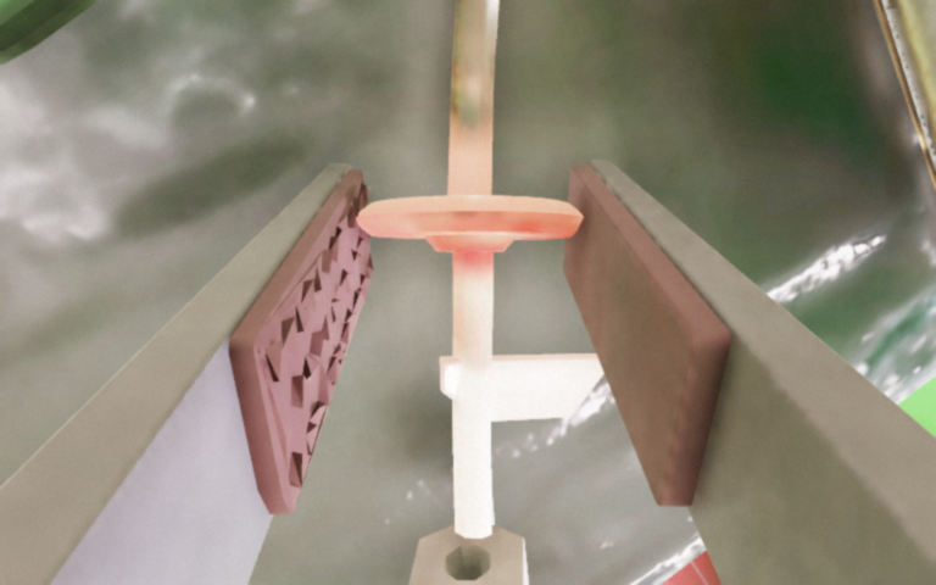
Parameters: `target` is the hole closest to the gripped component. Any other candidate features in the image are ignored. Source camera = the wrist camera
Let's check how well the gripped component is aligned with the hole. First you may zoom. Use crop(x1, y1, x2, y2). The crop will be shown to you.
crop(330, 305, 610, 585)
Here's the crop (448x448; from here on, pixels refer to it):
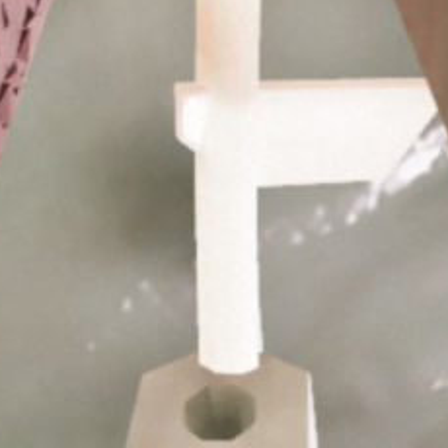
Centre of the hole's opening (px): (219,411)
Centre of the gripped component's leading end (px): (228,360)
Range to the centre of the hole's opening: 10.9 cm
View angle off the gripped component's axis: 63°
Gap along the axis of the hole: 7 mm
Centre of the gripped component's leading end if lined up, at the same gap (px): (212,362)
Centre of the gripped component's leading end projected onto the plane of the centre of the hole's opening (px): (235,409)
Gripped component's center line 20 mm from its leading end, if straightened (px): (206,204)
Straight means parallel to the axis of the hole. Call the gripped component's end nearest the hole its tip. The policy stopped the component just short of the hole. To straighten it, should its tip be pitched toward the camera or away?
Its tip should be pitched away from the camera.
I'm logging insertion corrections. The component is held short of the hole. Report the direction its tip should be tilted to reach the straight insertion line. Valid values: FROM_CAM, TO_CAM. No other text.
FROM_CAM
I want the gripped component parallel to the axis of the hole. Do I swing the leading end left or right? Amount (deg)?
8° right
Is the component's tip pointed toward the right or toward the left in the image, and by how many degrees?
Toward the left, 8°
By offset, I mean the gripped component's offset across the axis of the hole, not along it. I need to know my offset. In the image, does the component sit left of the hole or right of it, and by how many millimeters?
Right of it, 2 mm
